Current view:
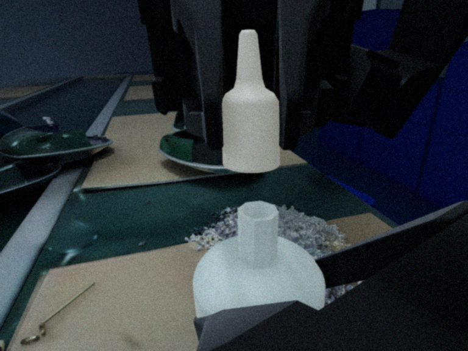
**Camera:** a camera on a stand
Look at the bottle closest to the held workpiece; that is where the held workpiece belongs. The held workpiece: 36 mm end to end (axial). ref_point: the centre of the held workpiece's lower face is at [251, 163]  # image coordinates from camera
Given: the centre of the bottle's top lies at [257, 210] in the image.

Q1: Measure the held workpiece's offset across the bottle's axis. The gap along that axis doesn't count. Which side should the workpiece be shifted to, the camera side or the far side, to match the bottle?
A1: The camera side, 1.6 mm.
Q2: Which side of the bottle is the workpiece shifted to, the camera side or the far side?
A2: The far side, 1.6 mm.
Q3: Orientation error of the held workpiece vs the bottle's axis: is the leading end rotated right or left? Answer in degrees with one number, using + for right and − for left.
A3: -1
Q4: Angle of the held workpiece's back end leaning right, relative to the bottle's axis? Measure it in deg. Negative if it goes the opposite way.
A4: 1
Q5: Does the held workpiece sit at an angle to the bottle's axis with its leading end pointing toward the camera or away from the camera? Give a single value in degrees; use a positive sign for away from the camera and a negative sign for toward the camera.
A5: -2
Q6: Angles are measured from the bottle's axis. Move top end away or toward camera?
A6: toward
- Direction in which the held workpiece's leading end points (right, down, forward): [0.02, 0.93, 0.36]
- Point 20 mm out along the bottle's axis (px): [257, 150]
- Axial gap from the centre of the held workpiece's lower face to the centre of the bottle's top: 15.4 mm
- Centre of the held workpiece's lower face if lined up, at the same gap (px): [257, 164]
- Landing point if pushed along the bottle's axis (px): [251, 207]
